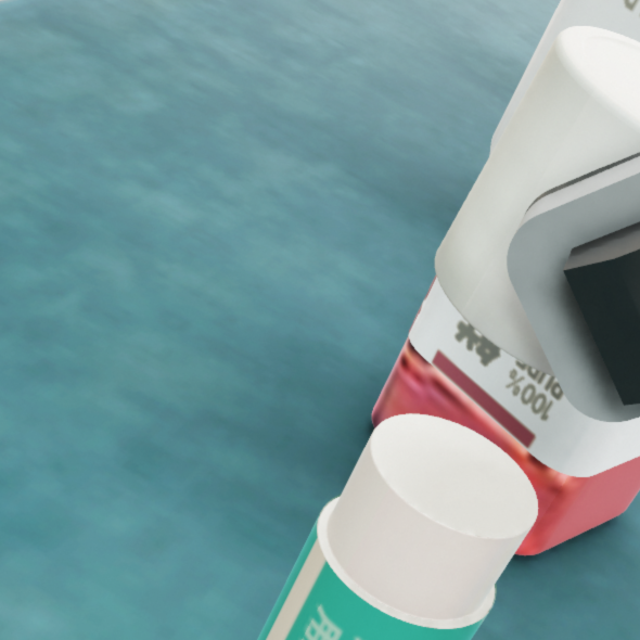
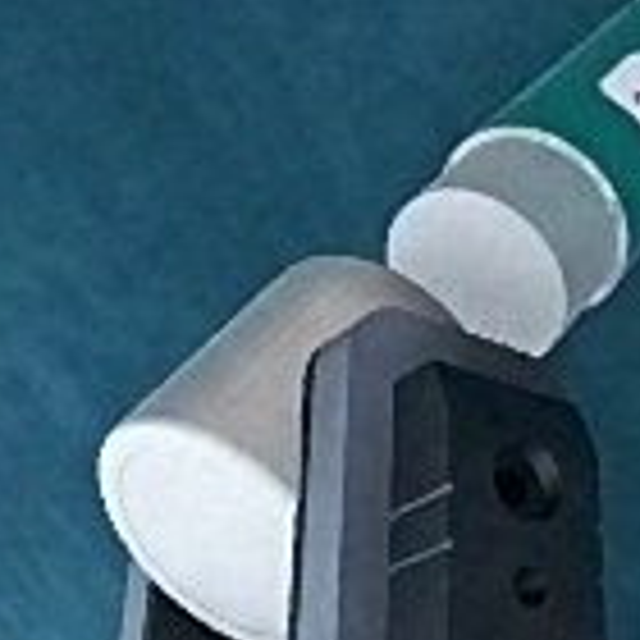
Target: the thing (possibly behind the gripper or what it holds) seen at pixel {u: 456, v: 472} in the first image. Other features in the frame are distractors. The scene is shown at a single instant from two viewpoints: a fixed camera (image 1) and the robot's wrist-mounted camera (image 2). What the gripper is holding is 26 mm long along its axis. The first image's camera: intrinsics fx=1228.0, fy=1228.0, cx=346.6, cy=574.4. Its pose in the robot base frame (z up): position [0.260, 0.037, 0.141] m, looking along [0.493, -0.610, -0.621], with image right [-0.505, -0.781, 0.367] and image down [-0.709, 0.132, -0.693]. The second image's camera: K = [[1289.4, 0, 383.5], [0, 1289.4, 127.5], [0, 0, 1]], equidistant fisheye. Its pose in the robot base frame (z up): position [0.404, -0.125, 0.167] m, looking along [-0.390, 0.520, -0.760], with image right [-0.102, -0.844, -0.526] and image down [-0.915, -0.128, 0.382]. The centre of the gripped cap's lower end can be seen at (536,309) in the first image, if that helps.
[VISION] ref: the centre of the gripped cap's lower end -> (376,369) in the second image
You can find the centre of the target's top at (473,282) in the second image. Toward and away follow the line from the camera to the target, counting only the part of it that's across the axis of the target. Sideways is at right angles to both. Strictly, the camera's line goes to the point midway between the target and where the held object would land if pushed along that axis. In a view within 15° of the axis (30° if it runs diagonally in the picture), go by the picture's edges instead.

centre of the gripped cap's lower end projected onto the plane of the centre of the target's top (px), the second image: (483,264)
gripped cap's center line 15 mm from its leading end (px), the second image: (288,466)
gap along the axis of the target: 21 mm
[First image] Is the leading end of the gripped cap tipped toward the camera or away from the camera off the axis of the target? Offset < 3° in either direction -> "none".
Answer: none
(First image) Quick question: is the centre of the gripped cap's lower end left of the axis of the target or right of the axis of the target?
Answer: left
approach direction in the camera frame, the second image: [0.53, -0.38, 0.76]
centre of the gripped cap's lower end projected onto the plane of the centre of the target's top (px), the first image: (453,457)
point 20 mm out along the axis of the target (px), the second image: (374,379)
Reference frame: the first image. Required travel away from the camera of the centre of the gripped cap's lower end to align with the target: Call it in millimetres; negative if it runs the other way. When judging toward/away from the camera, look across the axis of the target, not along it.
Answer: -3
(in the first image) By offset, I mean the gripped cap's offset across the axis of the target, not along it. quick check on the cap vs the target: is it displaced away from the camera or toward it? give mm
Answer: away from the camera, 3 mm
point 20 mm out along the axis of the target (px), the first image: (534,334)
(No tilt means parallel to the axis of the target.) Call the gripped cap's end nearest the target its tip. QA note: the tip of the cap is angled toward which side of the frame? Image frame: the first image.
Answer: Left
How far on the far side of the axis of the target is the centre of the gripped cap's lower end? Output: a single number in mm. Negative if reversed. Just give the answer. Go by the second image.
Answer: -3
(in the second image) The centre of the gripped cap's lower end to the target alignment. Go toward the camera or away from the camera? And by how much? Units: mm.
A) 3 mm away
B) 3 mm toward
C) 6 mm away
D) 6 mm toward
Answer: A
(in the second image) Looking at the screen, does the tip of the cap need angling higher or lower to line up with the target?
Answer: Lower
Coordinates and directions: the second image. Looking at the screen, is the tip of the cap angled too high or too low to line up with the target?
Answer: Too high
